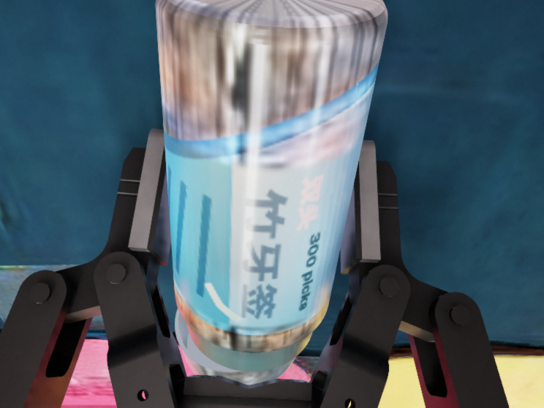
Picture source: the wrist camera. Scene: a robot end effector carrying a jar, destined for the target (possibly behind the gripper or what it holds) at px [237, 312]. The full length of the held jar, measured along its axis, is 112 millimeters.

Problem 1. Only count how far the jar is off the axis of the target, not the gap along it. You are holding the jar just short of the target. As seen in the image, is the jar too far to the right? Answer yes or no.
Yes
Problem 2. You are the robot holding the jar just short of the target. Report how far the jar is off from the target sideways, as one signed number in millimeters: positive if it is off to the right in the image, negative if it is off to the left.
+5 mm
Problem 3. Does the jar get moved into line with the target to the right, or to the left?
left
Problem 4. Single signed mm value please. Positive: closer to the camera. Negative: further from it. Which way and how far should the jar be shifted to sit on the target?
-10
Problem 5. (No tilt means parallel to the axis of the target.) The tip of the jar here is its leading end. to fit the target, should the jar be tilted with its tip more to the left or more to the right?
right
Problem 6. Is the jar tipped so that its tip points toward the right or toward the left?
Its tip points toward the left.
